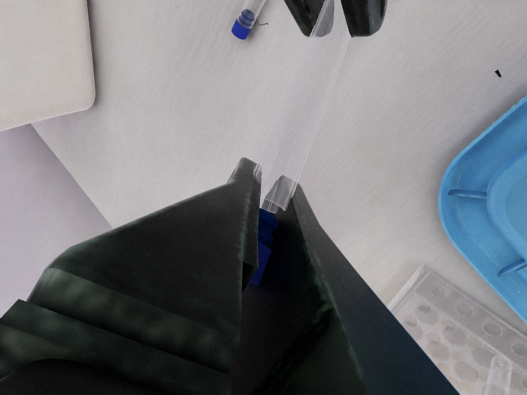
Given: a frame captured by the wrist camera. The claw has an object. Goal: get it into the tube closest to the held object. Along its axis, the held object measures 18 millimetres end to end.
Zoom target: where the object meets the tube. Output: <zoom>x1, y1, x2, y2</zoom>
<zoom>200, 150, 300, 250</zoom>
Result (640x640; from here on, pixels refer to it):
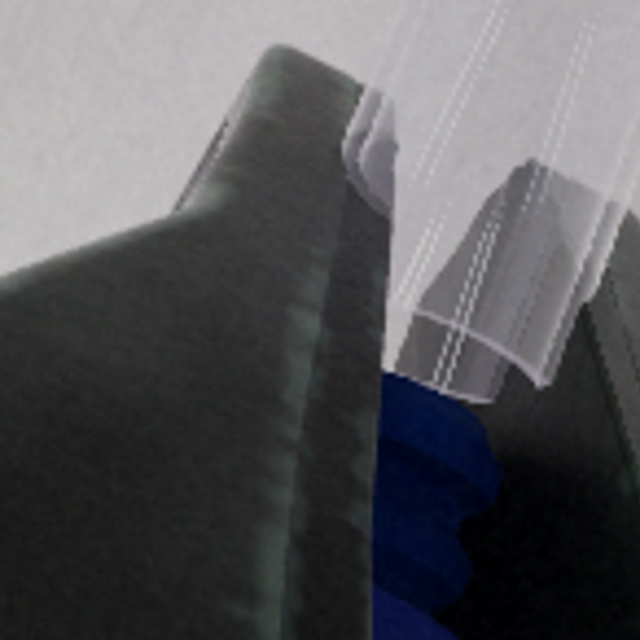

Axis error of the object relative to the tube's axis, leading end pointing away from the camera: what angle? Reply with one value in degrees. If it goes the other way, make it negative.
6

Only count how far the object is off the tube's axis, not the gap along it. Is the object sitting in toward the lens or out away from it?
out
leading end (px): (400, 407)
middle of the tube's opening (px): (417, 347)
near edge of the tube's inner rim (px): (429, 316)
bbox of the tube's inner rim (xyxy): [299, 291, 537, 400]
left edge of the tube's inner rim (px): (298, 301)
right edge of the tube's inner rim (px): (536, 394)
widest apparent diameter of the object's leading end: 247 px
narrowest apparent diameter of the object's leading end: 77 px
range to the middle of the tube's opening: 9.3 cm
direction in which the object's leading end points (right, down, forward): [0.34, -0.87, 0.35]
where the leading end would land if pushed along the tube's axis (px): (419, 359)
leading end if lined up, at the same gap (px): (398, 396)
